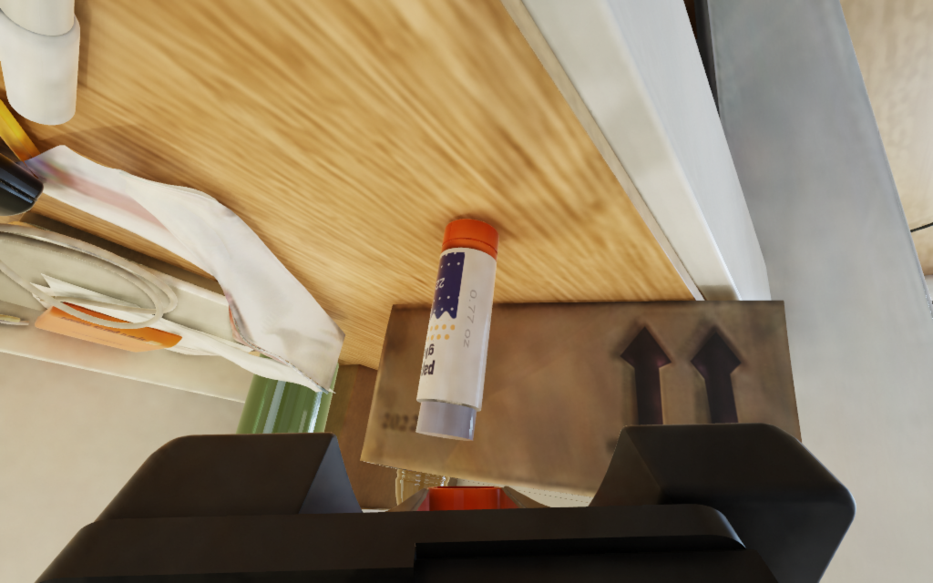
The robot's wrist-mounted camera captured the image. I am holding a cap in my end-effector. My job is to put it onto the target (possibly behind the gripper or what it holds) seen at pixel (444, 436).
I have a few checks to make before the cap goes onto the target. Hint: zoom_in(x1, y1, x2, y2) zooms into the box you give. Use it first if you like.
zoom_in(400, 390, 590, 580)
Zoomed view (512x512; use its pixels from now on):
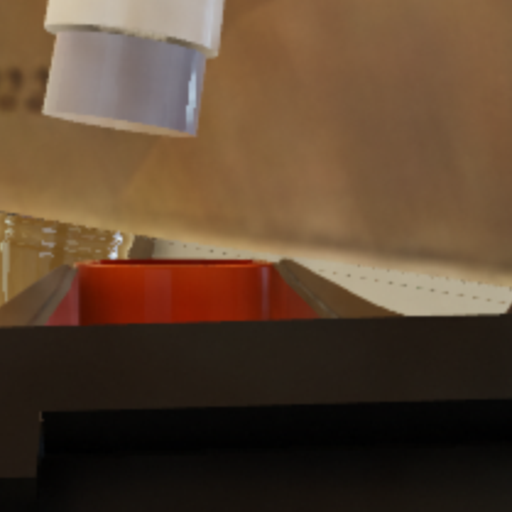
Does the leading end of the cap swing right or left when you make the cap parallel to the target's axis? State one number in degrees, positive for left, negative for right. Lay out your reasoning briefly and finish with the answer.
Leading end at (175, 262)
10 mm back along its center line: (175, 346)
If it were straight, that would be at (164, 345)
The difference has a component of 11.0 px right
At about 7.71 px/mm, that's 11.0 / 7.71 = 1.4 mm
Its tail end leans asin(1.4 / 10) = 8° that way, so its leading end points left
So: -8
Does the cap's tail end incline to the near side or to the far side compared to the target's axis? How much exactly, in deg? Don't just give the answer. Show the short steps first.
If it were straight, the cap would be seen about 92° from end-on
It's seen about 92° from end-on
Its tail end leans 92 - 92 = 0°
So: 0°
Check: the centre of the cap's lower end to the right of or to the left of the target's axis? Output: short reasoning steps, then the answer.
Leading end at (175, 262), target at (119, 124)
Gap along the axis ≈ 16.2 mm
Pushed straight on, it lands at (191, 134)
Its miss has a component of 73.4 px right
Scale that way ≈ 7.15 px/mm
Offset = 73.4 / 7.15 = 10.3 mm
So: right
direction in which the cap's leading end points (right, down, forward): [0.00, -0.92, 0.38]
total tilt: 8°
